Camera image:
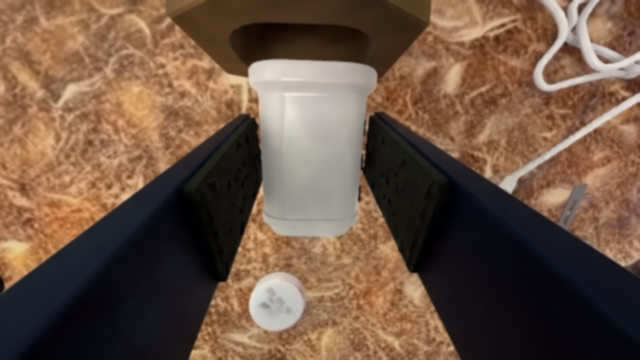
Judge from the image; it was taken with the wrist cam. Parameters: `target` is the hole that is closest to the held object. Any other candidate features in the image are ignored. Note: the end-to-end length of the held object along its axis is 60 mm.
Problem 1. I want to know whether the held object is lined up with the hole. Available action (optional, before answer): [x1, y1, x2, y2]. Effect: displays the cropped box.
[170, 0, 500, 330]
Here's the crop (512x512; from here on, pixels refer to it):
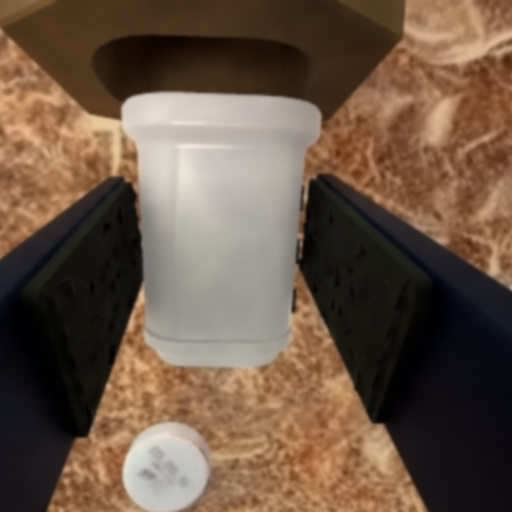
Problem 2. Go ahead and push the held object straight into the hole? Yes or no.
No. Swing the held object's rear end 8° toward the camera, pivoting on its leading end. Shift the held object 3.5 mm left and 1.6 mm toward the camera. Then guide it straight in.
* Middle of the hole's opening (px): (207, 86)
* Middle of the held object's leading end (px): (222, 113)
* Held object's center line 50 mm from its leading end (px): (218, 315)
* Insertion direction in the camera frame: [0.01, -0.99, -0.11]
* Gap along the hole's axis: 5.0 mm
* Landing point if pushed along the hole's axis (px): (222, 90)
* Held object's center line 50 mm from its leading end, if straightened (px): (220, 324)
